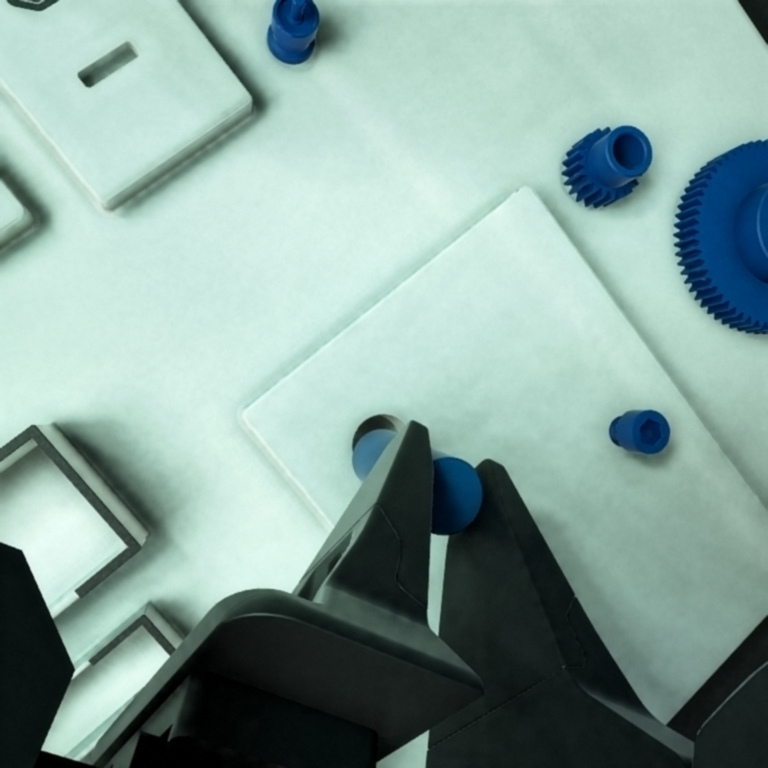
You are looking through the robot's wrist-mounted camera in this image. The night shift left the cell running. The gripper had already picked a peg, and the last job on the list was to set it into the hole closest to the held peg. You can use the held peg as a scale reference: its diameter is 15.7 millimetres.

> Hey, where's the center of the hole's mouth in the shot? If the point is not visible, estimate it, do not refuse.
(383, 445)

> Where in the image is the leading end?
(380, 458)

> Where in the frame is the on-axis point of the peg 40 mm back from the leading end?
(432, 488)

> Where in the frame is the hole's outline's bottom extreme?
(383, 477)

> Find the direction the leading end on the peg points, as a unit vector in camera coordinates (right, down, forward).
[-0.28, -0.05, 0.96]

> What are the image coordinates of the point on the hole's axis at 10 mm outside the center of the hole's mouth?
(392, 447)

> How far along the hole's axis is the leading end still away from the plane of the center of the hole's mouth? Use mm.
Hard to tell when looking along the axis: roughly 0 to 18 mm. A look from the side would settle it.

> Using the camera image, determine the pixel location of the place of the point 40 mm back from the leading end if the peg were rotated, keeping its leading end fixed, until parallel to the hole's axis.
(424, 470)

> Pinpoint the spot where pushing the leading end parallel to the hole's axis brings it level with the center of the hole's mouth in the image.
(376, 457)

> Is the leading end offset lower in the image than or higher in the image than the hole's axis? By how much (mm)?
lower, 3.2 mm

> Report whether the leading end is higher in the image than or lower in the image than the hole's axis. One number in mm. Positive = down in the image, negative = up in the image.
3.2

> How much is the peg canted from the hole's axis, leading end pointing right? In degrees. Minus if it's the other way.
-2.7

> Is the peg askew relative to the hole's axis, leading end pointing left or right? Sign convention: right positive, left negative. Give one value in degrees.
-2.7

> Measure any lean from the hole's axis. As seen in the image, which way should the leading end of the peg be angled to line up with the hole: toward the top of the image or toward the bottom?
bottom
